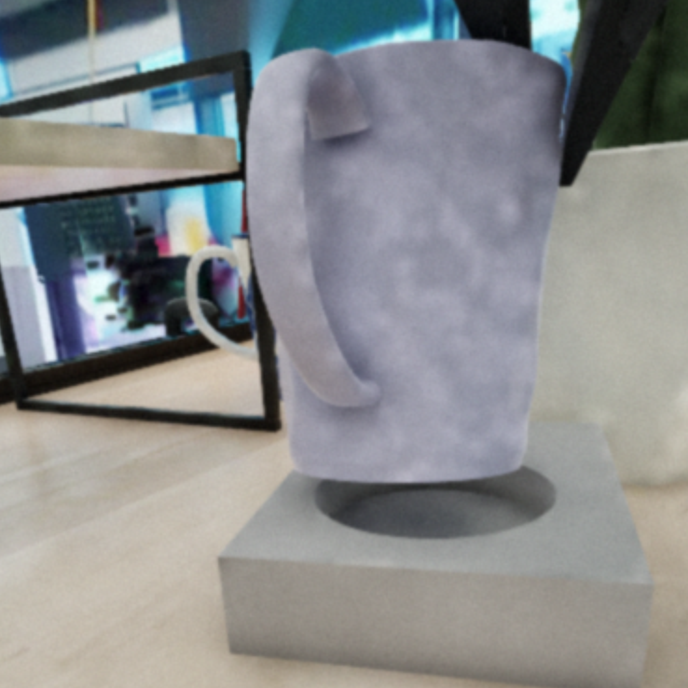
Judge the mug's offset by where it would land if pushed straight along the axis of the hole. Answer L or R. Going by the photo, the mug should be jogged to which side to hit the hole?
R
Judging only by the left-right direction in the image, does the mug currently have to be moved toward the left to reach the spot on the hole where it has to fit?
No
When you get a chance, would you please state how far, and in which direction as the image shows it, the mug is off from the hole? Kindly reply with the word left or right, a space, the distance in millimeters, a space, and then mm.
left 7.9 mm
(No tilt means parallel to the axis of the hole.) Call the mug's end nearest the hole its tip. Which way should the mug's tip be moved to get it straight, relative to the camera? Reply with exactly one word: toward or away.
away
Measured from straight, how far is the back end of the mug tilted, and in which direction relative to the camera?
11°, away from the camera
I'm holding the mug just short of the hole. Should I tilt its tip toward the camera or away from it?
Away from the camera.
